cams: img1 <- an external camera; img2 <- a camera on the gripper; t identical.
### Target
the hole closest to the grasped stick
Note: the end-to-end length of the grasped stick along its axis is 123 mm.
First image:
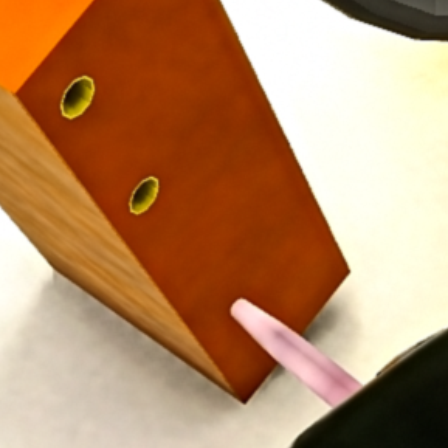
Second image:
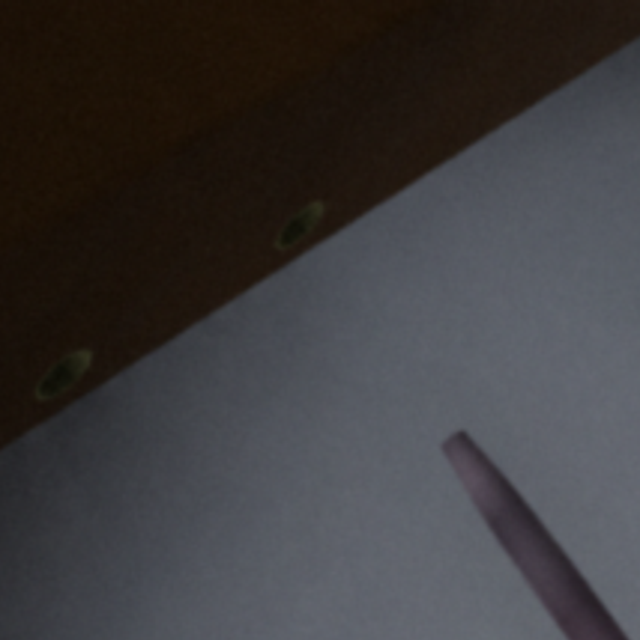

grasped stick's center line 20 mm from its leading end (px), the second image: (584,620)
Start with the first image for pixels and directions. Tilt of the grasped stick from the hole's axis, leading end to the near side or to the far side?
far side
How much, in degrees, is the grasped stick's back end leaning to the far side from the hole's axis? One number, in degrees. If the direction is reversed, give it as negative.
-9
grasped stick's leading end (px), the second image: (452,438)
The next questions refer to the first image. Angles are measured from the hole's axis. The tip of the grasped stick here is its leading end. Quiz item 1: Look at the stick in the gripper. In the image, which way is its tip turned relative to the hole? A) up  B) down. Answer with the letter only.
A
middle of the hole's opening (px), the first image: (144,195)
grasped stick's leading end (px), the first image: (238,307)
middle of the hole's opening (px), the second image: (299,225)
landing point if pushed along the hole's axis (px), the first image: (113,223)
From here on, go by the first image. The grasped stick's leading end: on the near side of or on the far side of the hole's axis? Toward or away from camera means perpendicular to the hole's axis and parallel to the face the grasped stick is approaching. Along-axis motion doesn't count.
near side
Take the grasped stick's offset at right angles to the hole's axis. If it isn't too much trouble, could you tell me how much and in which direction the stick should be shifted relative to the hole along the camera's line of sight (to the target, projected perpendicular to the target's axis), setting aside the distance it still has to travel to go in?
3 mm away from the camera
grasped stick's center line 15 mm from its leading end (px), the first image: (317,372)
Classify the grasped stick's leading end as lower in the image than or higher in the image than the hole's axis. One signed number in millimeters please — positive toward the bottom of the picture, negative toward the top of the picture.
5
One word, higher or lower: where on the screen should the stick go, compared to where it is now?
higher
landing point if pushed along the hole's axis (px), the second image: (276,270)
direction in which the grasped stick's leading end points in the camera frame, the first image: [-0.60, -0.53, 0.60]
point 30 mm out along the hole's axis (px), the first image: (318,310)
